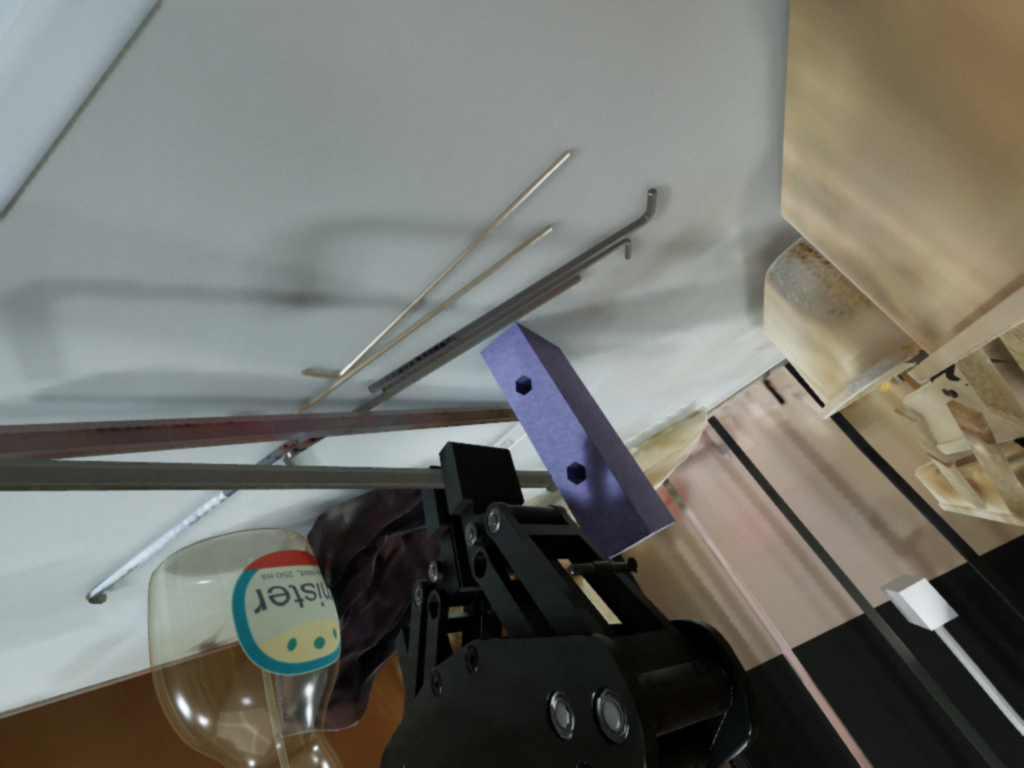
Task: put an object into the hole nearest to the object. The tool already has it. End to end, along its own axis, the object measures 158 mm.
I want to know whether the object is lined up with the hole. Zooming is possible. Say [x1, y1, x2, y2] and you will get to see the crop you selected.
[520, 430, 620, 530]
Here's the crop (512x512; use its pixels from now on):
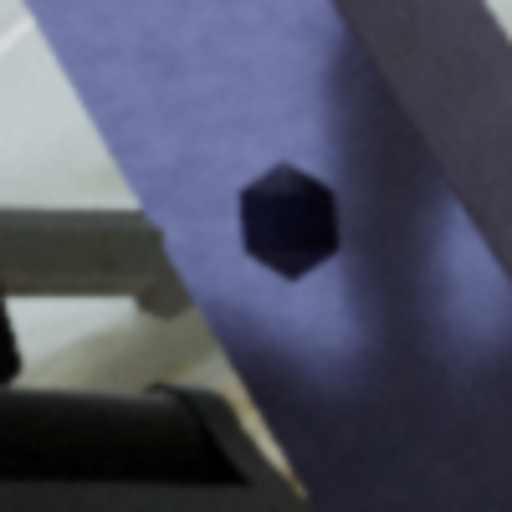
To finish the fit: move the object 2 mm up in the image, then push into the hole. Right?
No. Tilt the object's back end 24° toward the camera, pivoting on its leading end. Then make that move, and guide it straight in.
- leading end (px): [144, 253]
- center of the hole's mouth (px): [288, 221]
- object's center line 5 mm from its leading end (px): [81, 252]
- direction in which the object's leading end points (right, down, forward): [0.80, 0.13, 0.58]
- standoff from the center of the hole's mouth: 25 mm
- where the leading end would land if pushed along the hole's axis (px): [292, 250]
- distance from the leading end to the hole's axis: 2 mm
